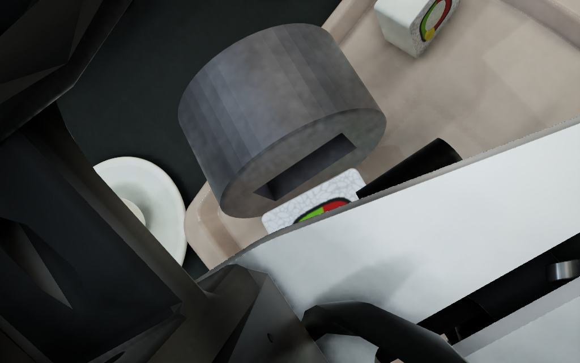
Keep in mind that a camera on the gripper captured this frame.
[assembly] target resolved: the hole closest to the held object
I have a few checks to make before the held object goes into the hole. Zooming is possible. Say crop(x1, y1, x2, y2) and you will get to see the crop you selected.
crop(160, 50, 410, 300)
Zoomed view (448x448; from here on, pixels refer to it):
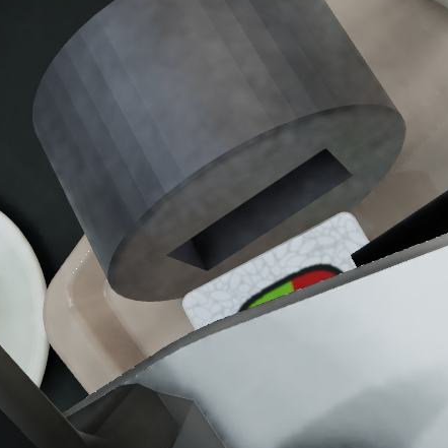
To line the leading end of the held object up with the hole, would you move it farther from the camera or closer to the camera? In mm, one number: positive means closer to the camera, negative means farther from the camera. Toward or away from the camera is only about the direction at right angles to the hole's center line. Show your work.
Leading end at (267, 266), hole at (262, 214)
Gap along the axis ≈ 10.4 mm
Pushed straight in, it lands at (244, 224)
Its miss has a component of 0.3 px farther from the camera
Scale that way ≈ 1.65 px/mm
Offset = 0.3 / 1.65 = 0.2 mm
=> 0.2
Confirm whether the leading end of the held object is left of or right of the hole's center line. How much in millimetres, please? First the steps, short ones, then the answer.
Leading end at (267, 266), hole at (262, 214)
Gap along the axis ≈ 10.4 mm
Pushed straight in, it lands at (244, 224)
Its miss has a component of 21.0 px left
Scale that way ≈ 4.83 px/mm
Offset = 21.0 / 4.83 = 4.3 mm
=> 4.3 mm left
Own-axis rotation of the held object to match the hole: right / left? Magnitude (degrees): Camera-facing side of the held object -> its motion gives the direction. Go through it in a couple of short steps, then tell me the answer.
Across its leading end, its midline runs from (187, 309) to (347, 223)
Matched to the hole, that would run from (194, 313) to (344, 217)
So it's rolled about 16° right
=> 16° left
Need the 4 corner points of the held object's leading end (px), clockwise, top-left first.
(178, 297), (347, 206), (347, 239), (195, 321)
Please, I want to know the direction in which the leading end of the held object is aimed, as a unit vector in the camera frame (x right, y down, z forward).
[-0.46, -0.83, 0.32]
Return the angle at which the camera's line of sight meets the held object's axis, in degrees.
74
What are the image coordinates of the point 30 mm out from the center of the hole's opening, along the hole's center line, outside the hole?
(333, 339)
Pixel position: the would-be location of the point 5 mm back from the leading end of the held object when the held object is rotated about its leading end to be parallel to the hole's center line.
(279, 287)
